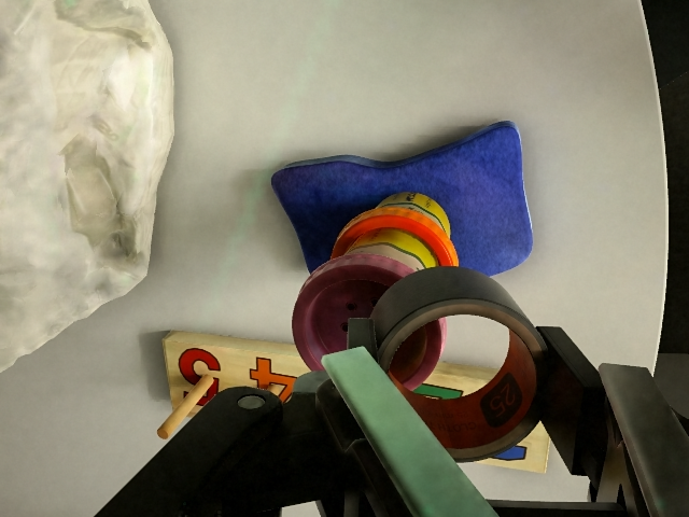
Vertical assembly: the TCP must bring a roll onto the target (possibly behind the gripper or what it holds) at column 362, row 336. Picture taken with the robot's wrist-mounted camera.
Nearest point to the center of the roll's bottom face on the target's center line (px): x=355, y=353
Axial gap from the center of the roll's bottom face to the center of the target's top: 10.4 mm

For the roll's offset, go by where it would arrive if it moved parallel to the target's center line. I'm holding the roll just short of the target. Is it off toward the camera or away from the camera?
It's off toward the camera.
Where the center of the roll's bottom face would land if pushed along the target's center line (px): x=448, y=324

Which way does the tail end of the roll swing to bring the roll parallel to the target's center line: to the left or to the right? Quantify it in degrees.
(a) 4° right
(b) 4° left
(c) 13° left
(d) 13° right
c
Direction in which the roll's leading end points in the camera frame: [0.00, -0.28, 0.96]
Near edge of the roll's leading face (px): x=468, y=266

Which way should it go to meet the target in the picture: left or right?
Left

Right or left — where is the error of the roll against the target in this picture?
Right
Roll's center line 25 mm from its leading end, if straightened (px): x=434, y=390
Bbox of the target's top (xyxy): [291, 267, 439, 401]
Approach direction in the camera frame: [0.25, -0.38, 0.89]
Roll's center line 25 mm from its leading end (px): x=461, y=382
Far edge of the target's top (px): x=344, y=396
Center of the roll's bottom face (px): x=444, y=340

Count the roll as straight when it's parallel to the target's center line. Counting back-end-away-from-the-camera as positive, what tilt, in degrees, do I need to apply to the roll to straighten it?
10 degrees

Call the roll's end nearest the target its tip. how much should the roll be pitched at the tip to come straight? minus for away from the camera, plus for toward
+10°
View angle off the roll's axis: 26°
